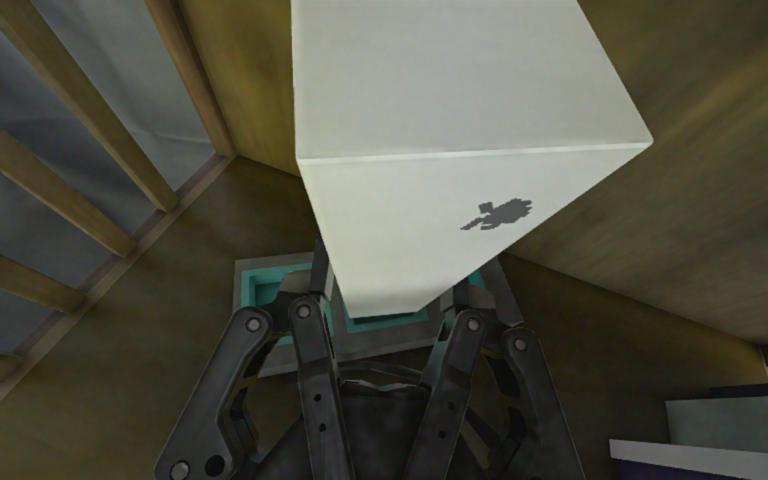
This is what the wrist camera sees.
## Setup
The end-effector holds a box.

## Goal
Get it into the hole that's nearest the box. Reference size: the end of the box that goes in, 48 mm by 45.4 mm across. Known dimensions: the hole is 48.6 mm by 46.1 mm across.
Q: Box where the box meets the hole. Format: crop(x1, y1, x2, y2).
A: crop(210, 0, 580, 370)
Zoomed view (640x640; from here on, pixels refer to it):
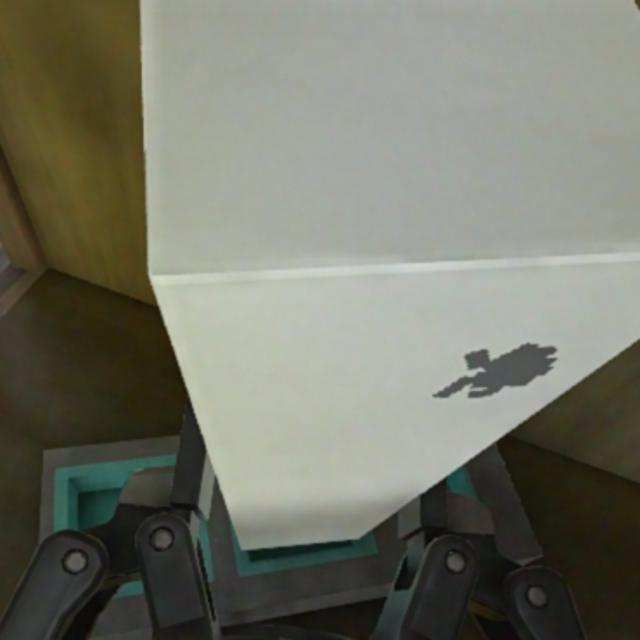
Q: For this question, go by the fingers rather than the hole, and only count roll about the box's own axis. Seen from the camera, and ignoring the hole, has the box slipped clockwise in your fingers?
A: No
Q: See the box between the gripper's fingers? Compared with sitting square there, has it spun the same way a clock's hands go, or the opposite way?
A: It has spun the opposite way to a clock's hands, by 10°.
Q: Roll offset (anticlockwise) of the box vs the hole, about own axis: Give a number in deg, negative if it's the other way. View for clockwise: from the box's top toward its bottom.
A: -4
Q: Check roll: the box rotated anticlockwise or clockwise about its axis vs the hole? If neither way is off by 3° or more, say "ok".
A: clockwise
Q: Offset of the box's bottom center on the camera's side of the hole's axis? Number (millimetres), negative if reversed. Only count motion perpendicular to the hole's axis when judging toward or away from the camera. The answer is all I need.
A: 0
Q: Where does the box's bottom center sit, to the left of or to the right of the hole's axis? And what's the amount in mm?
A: left, 2 mm
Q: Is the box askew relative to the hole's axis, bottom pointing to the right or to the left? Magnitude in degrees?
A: 0°
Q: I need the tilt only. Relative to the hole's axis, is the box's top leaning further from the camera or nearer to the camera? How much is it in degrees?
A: nearer, 10°
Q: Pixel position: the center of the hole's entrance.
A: [295, 499]
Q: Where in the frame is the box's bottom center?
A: [293, 487]
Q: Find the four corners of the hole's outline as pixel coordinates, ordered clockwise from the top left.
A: [231, 457], [338, 444], [363, 543], [246, 562]
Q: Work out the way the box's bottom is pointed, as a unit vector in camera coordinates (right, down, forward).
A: [-0.07, 0.36, 0.93]
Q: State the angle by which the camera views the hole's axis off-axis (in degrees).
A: 22°
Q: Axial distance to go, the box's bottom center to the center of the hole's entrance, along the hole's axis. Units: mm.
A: 11 mm
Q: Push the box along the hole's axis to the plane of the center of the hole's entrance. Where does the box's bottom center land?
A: [290, 497]
